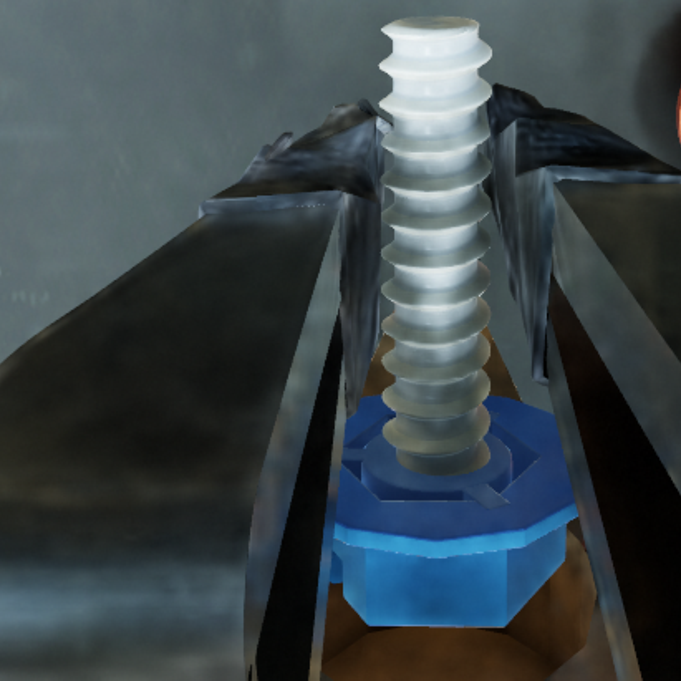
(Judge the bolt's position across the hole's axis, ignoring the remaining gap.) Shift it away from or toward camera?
Away
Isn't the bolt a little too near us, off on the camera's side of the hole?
Yes
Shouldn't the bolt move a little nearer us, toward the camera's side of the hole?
No
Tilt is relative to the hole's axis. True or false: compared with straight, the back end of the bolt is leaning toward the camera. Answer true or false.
false
